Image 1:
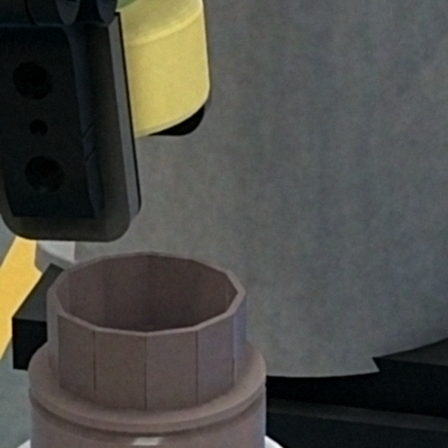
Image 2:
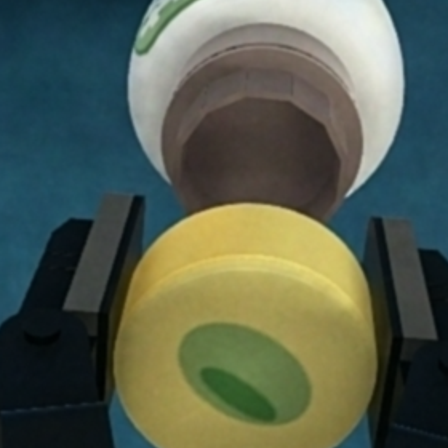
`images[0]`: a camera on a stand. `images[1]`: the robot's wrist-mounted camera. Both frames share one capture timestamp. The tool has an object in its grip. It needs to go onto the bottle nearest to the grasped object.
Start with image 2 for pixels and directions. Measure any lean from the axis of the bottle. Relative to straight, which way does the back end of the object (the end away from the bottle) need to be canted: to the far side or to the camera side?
Camera side
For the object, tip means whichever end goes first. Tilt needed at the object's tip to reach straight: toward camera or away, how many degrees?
Away, 4.3°
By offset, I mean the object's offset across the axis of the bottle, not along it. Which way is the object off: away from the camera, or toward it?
away
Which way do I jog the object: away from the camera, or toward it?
toward
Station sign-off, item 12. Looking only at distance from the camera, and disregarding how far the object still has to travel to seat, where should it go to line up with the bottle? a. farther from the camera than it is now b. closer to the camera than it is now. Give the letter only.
b
